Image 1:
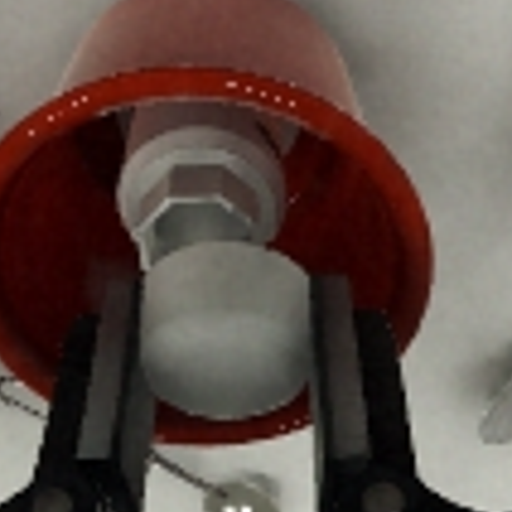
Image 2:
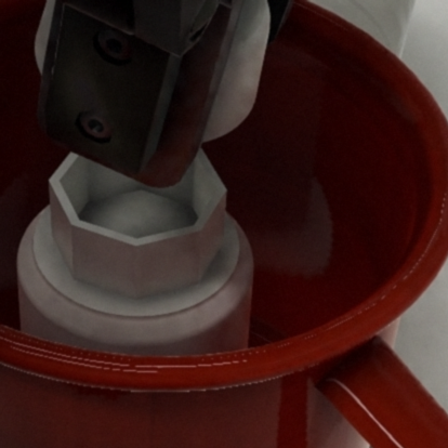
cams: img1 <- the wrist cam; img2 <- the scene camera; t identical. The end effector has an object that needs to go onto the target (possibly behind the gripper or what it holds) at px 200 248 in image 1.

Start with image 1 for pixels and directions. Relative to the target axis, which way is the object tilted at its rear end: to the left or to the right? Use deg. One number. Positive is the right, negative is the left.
-0.3
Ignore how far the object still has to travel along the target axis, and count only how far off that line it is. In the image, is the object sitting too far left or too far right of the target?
Right
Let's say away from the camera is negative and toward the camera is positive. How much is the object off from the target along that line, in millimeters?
+2 mm
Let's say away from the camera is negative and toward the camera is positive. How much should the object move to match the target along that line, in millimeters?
-2 mm
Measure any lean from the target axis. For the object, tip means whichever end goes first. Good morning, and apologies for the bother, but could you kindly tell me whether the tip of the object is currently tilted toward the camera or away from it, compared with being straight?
Toward
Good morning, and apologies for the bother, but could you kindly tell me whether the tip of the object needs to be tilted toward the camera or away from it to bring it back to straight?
Away
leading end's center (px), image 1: [227, 303]
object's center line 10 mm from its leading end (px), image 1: [225, 348]
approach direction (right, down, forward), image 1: [-0.01, -0.64, 0.77]
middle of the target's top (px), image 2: [140, 184]
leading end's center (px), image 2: [149, 64]
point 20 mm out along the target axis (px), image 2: [141, 84]
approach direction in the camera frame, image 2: [-0.23, 0.66, 0.71]
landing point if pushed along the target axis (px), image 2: [148, 159]
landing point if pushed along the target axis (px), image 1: [228, 242]
